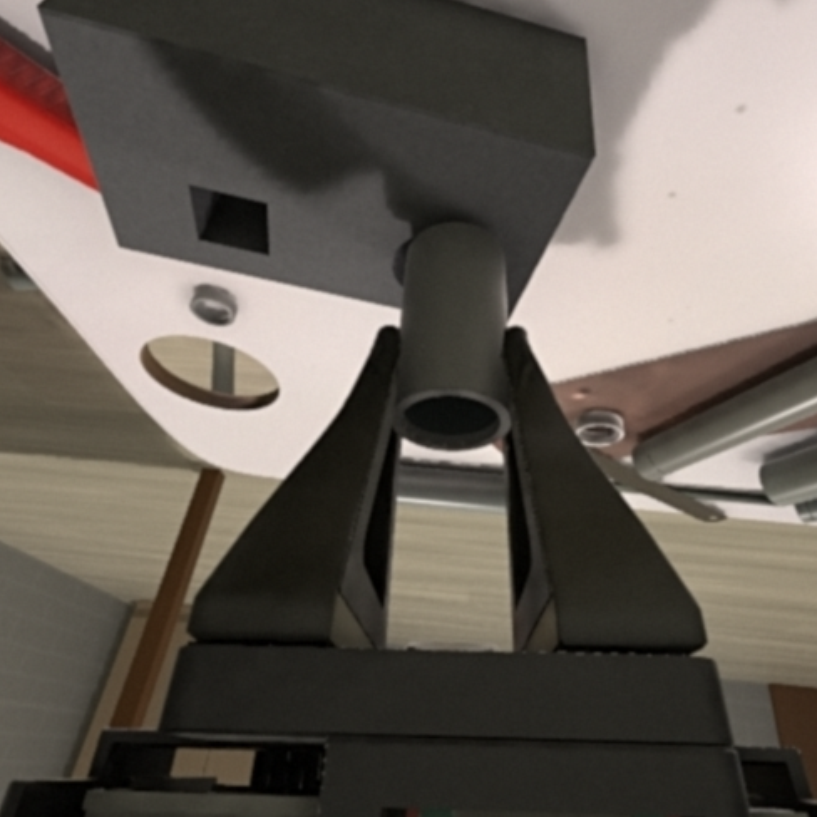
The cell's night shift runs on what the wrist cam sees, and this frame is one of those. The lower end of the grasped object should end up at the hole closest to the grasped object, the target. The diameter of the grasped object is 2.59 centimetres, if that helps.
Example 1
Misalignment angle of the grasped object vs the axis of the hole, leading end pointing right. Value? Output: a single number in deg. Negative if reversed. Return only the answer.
-3

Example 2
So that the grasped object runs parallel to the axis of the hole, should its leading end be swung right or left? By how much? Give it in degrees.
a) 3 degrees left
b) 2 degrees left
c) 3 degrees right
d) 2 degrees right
c

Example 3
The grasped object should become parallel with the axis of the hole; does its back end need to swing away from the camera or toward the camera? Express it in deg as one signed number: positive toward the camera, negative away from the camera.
-3

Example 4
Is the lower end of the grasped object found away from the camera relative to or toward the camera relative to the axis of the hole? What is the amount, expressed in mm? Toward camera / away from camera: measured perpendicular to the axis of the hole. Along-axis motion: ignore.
Toward, 9 mm

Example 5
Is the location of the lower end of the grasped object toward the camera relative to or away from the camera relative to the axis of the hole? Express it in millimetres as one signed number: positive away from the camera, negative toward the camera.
-9

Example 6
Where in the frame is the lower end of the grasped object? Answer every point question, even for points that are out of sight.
(455, 260)

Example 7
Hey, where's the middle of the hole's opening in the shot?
(441, 270)

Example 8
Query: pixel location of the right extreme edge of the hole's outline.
(490, 277)

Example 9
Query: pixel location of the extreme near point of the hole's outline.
(445, 233)

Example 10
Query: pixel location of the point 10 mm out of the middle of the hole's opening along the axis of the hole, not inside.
(437, 297)

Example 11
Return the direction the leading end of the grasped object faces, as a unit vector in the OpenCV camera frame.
[0.03, -0.80, 0.60]

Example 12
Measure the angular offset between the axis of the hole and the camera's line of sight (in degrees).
47 degrees

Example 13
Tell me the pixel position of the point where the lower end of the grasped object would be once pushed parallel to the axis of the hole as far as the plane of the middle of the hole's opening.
(456, 250)

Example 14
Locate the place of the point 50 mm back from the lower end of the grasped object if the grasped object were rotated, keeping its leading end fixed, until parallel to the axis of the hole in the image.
(435, 426)
